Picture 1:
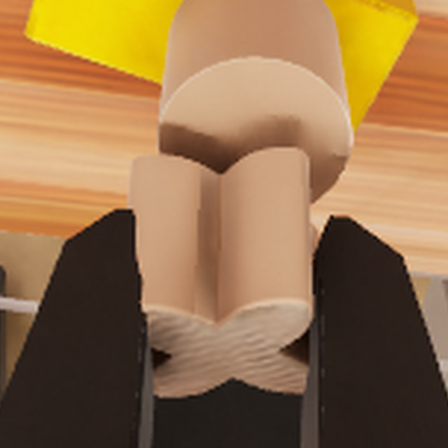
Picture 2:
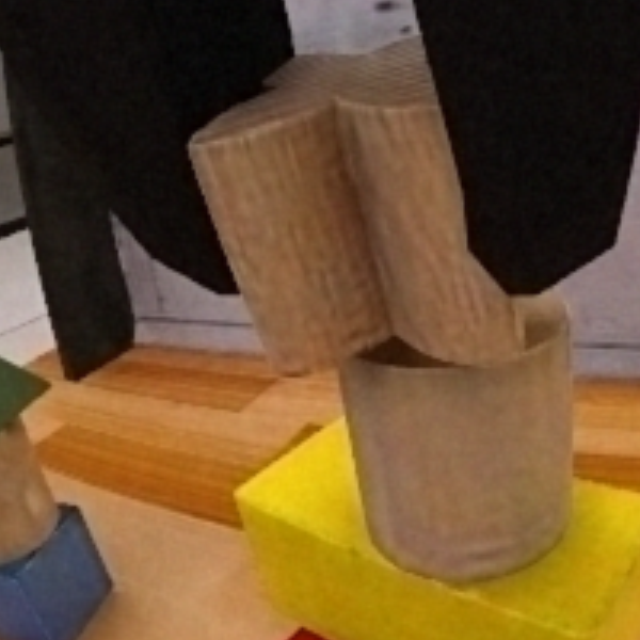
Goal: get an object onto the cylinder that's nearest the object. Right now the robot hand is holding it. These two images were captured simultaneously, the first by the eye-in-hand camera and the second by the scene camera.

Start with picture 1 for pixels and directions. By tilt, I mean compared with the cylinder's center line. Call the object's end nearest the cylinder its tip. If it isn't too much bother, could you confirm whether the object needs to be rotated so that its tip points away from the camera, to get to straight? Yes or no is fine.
Yes
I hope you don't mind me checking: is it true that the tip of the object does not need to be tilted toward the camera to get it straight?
Yes
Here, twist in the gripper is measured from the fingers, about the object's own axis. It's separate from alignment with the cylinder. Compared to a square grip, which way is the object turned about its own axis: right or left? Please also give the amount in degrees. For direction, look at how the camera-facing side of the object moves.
left, 9.9 deg
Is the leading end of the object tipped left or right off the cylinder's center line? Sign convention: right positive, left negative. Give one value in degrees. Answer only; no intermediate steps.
0.9
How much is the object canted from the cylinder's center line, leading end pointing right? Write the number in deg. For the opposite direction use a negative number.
0.9
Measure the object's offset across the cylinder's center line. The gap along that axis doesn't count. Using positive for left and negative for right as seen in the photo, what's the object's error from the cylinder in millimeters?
+3.5 mm
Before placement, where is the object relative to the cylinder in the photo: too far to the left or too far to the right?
It's too far to the left.
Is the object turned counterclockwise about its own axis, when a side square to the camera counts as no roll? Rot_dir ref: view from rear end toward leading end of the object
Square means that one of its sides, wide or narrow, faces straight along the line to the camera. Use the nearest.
yes
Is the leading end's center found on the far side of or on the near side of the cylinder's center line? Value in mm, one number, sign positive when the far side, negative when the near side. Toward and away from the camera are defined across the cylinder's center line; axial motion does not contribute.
7.0
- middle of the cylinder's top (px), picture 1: (254, 145)
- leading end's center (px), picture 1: (230, 205)
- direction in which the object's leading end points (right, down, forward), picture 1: [0.01, -0.82, 0.57]
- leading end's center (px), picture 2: (401, 294)
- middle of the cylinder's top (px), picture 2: (450, 315)
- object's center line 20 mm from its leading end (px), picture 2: (361, 120)
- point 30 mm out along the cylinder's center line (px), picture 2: (424, 57)
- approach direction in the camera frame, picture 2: [0.10, 0.94, 0.33]
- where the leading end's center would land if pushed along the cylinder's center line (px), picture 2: (407, 339)
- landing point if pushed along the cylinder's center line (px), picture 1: (231, 184)
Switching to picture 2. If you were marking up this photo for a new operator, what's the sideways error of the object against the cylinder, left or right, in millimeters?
Left, 5.2 mm
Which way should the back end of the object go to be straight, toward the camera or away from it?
Away from the camera, by 15.1°.
